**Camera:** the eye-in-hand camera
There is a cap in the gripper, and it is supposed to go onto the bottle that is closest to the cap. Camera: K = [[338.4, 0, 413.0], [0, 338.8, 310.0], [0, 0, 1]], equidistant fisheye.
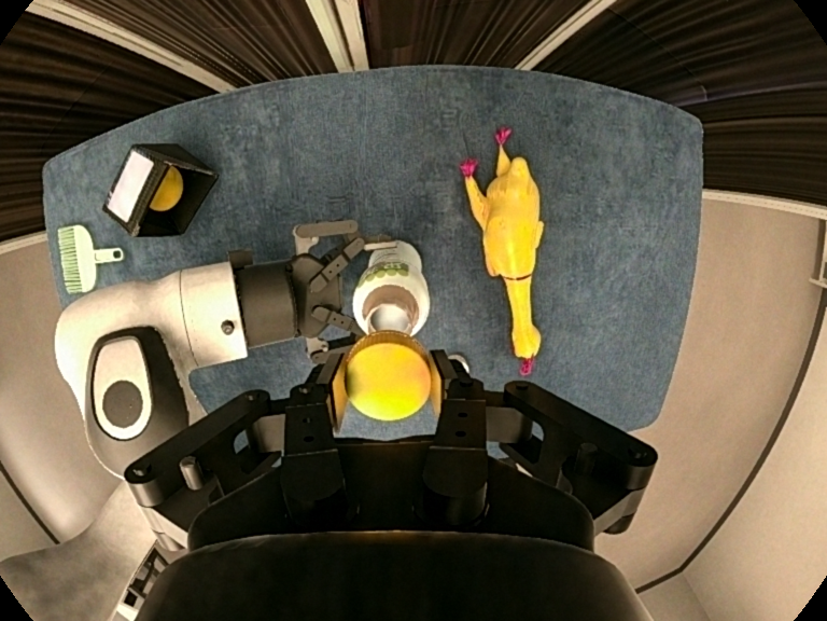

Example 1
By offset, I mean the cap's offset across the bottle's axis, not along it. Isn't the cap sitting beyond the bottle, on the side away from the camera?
No
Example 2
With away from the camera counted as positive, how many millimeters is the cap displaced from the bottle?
-8.7 mm
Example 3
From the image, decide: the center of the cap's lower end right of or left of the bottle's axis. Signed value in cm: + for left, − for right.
-0.03
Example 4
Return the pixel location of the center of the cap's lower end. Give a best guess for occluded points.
(388, 368)
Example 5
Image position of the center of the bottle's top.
(389, 326)
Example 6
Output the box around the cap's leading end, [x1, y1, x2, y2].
[347, 329, 428, 402]
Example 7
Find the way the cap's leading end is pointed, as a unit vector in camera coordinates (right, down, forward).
[-0.06, -0.27, 0.96]
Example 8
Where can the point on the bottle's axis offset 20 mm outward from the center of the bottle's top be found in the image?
(388, 337)
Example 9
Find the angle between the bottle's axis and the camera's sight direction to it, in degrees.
22
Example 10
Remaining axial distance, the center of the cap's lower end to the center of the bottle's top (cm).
7.58 cm
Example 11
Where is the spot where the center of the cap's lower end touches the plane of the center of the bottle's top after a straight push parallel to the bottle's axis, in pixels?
(390, 314)
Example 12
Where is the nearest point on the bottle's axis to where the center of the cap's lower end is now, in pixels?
(387, 383)
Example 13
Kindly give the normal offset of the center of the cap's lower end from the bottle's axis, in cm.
0.87
